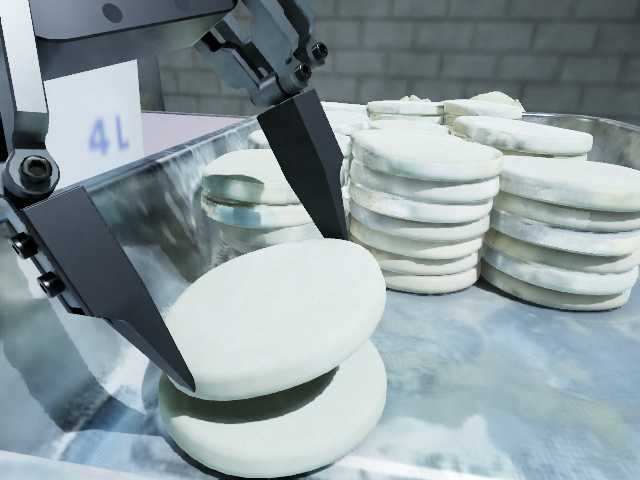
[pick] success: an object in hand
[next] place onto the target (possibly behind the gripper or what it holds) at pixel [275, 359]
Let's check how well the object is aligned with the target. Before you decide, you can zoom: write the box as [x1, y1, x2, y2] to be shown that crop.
[120, 120, 480, 480]
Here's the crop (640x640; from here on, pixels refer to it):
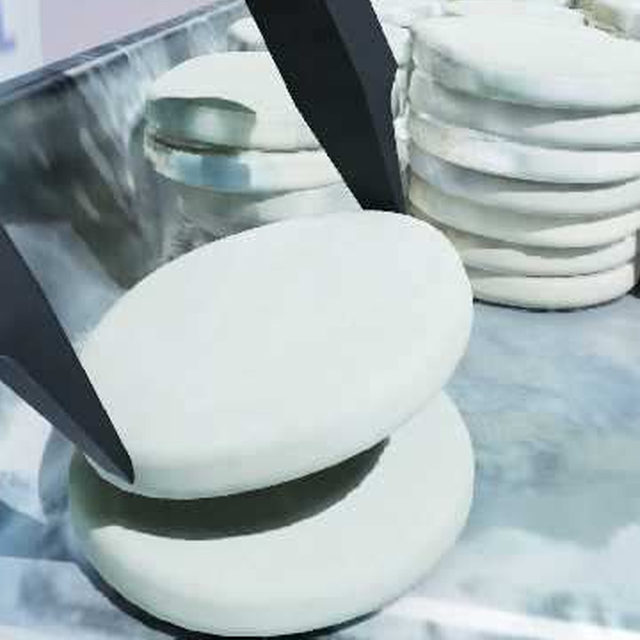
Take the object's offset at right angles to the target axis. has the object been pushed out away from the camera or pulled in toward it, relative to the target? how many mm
pushed out away from the camera, 5 mm
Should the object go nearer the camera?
Yes
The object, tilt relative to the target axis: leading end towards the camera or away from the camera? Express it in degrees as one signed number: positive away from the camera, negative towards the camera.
1.8
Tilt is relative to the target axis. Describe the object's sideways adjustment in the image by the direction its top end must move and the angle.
Right, 15.8°
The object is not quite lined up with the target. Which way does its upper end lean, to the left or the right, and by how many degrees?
To the left, 15.8°
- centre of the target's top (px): (277, 425)
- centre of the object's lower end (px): (278, 344)
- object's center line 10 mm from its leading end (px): (262, 301)
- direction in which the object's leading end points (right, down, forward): [0.24, 0.87, 0.44]
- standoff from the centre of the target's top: 15 mm
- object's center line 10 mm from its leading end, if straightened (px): (277, 298)
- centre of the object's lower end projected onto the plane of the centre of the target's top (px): (279, 407)
